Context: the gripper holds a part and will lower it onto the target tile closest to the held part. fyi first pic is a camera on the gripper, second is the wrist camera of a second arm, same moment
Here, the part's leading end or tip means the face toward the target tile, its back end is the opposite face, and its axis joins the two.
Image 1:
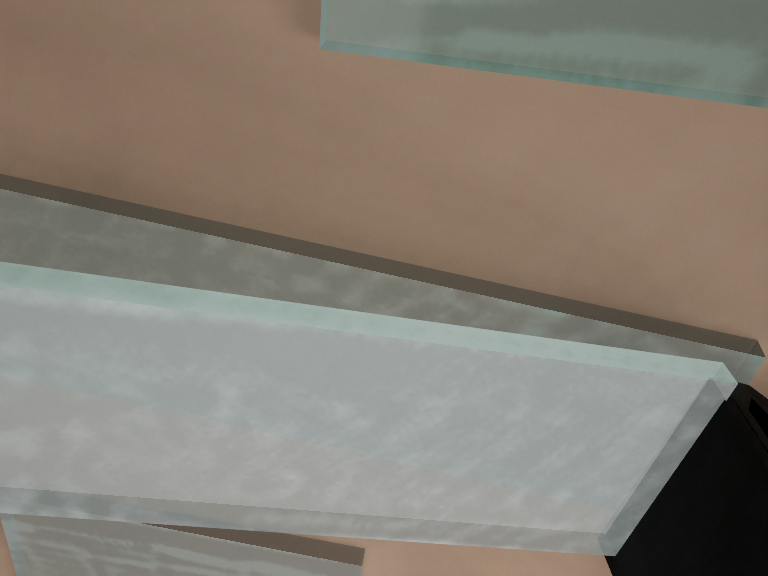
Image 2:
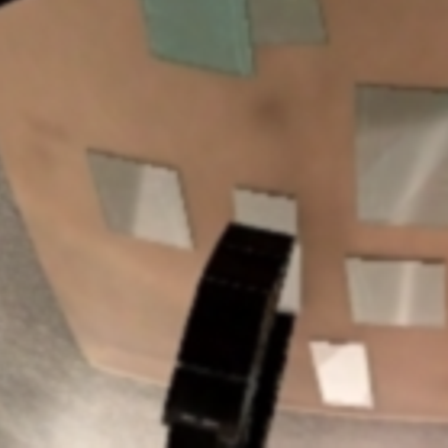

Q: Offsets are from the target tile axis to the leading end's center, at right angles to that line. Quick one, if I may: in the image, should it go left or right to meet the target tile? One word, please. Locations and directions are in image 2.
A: left
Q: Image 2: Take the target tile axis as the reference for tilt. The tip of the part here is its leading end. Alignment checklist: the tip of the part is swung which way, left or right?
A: left
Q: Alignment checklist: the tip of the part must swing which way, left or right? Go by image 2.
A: right
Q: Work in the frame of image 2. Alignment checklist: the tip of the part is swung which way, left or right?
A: left
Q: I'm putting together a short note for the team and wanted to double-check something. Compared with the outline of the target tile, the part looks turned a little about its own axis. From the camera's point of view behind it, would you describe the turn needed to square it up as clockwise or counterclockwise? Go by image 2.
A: Counterclockwise
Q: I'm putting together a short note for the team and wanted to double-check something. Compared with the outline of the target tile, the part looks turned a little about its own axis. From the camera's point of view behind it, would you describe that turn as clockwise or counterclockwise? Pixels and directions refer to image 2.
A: Clockwise
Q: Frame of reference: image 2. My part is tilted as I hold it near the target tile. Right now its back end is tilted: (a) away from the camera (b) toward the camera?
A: a
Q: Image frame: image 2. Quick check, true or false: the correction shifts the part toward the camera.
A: False
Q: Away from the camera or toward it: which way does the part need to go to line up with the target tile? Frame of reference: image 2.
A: away
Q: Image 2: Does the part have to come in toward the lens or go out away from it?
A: out
